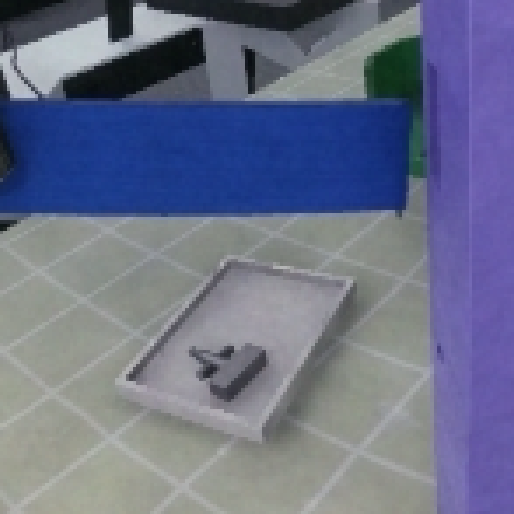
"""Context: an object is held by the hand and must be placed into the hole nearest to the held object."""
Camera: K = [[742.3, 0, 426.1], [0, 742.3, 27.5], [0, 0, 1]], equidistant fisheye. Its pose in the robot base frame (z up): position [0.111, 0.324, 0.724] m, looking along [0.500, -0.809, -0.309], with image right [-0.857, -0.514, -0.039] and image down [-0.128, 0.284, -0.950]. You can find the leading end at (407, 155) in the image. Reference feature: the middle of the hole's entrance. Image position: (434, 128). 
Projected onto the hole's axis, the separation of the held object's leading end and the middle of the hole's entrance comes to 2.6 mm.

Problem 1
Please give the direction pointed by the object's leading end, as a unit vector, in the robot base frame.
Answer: [-0.70, -0.70, -0.12]
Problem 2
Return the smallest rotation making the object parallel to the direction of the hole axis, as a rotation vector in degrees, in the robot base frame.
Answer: [-5, 5, 3]
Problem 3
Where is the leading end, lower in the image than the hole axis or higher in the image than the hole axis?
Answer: Lower
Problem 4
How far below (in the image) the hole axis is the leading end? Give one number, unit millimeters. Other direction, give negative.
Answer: 4.5
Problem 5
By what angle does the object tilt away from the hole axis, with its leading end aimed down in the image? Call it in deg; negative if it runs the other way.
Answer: 7.4
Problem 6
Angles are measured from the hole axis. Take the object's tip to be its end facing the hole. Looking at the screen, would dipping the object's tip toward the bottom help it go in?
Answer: No
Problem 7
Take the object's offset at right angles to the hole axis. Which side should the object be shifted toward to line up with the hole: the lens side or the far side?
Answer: the lens side
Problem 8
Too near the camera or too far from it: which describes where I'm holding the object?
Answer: Too far from it.
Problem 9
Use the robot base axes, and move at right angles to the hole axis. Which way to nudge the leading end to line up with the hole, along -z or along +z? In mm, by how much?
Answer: +z, 11.2 mm
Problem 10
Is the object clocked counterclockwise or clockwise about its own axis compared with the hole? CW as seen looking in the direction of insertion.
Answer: Counterclockwise
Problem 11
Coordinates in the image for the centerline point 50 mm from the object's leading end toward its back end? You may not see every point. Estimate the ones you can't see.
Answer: (167, 159)
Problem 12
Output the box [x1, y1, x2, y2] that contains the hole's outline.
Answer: [427, 59, 440, 193]
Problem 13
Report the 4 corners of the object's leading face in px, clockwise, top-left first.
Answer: (408, 98), (412, 103), (407, 210), (403, 202)
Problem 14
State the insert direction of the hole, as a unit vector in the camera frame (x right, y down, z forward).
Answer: [0.96, -0.12, 0.26]
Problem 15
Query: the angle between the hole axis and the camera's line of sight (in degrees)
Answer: 75.3 degrees
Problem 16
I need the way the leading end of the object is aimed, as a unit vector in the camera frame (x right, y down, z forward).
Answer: [0.97, 0.01, 0.26]
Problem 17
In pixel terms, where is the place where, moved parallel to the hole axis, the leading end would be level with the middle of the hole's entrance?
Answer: (419, 153)
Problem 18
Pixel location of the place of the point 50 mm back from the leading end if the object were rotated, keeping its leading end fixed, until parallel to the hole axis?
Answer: (171, 191)
